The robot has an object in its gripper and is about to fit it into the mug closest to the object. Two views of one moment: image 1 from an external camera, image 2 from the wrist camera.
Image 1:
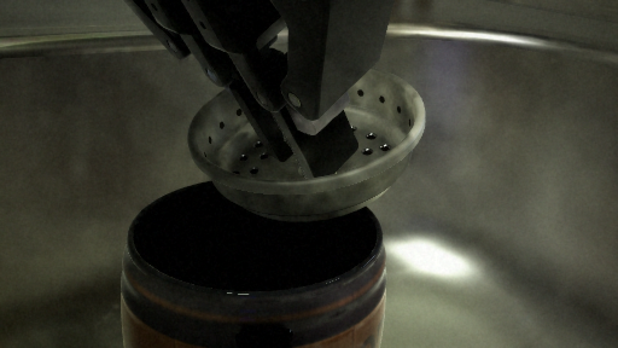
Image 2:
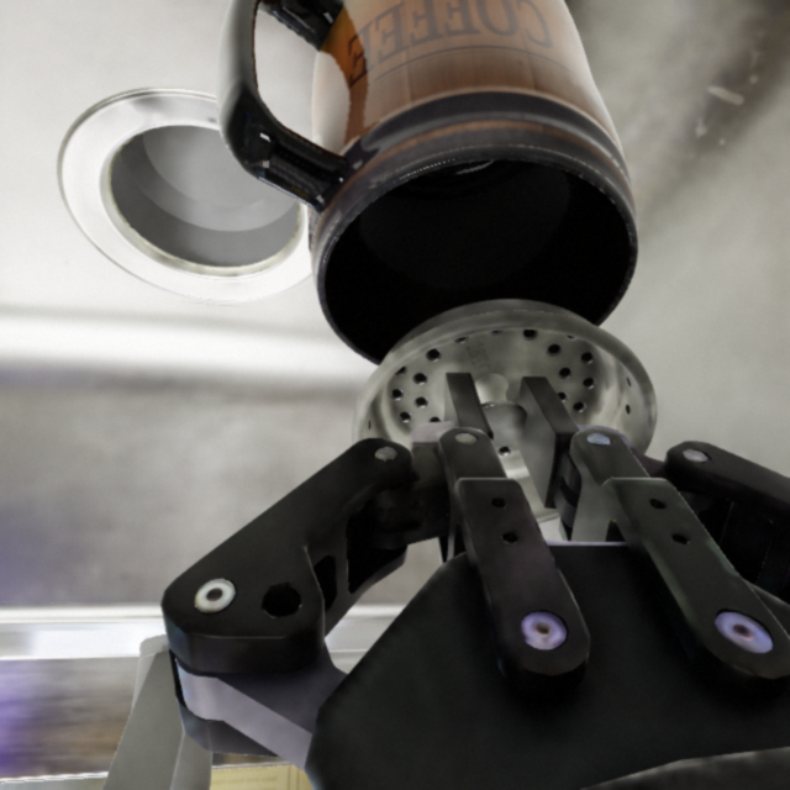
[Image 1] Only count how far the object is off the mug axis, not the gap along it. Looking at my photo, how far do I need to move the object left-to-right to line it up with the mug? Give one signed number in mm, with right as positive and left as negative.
-19 mm
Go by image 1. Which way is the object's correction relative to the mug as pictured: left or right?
Left
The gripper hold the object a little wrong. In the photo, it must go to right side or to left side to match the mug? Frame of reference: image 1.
Left side
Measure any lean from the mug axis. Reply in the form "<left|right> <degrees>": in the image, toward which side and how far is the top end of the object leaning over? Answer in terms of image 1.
left 9.2
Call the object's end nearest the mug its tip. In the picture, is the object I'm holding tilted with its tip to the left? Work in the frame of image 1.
No
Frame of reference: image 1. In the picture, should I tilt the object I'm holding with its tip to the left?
Yes
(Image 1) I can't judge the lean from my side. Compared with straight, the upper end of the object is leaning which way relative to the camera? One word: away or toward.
toward
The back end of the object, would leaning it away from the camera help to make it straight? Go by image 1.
Yes
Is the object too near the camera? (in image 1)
No
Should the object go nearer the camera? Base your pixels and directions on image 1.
Yes
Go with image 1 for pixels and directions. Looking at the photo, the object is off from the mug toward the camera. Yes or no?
No
